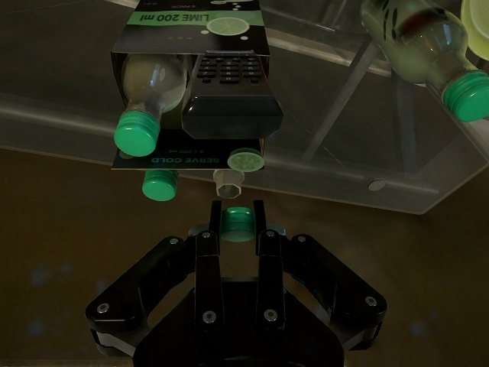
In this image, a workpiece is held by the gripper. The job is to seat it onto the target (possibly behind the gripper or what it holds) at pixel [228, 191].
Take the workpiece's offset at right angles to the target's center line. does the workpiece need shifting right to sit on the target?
no
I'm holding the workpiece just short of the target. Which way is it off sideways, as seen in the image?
Right.
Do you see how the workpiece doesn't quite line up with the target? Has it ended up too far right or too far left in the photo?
It's ended up too far right.
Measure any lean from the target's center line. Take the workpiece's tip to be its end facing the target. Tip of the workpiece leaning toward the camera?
Yes
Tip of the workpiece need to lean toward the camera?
No
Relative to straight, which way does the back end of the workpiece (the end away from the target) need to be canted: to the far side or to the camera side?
Camera side
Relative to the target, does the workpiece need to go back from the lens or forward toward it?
Back from the lens, 4 mm.
